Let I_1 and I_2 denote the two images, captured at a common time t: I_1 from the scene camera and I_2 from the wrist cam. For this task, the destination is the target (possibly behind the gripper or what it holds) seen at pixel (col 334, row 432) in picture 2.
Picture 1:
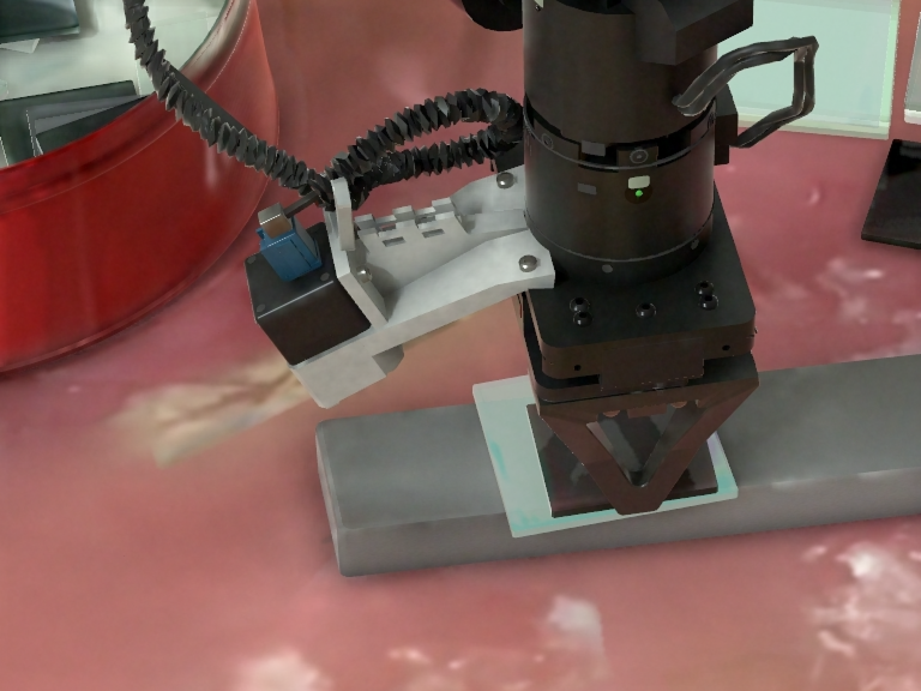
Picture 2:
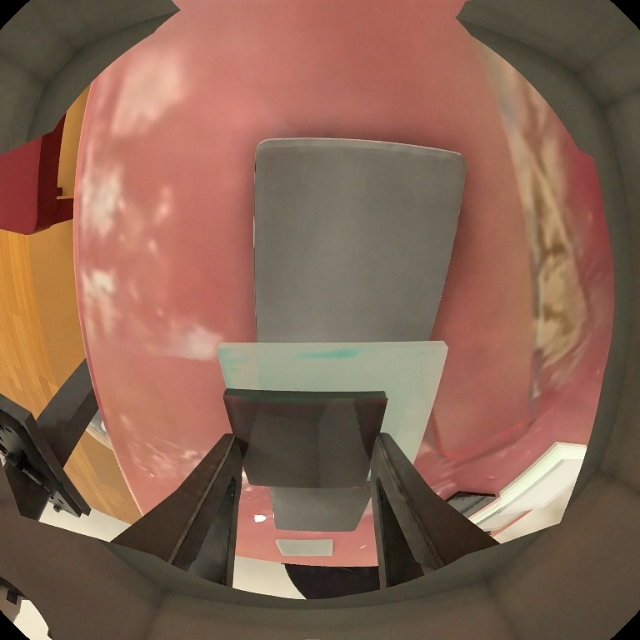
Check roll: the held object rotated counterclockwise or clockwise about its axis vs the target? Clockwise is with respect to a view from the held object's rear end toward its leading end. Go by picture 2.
clockwise

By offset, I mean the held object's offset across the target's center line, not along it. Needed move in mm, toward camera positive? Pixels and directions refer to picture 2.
5 mm

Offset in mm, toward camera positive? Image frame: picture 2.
-5 mm

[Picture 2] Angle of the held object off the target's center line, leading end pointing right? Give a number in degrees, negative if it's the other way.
-0.5

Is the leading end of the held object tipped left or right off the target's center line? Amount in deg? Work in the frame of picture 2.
0.5° left

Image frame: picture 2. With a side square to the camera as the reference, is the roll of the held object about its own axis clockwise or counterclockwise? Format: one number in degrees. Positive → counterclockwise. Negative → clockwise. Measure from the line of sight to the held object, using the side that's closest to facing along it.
0.9

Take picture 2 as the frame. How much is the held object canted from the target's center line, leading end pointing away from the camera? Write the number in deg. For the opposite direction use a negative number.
0.1
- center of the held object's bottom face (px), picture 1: [623, 451]
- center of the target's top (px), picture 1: [601, 437]
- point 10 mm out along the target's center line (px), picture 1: [600, 415]
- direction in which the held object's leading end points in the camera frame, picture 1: [0.03, 0.72, 0.69]
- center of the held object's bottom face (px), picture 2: [306, 446]
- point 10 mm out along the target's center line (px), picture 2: [336, 455]
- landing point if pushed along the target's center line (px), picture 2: [306, 441]
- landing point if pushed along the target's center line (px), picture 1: [623, 456]
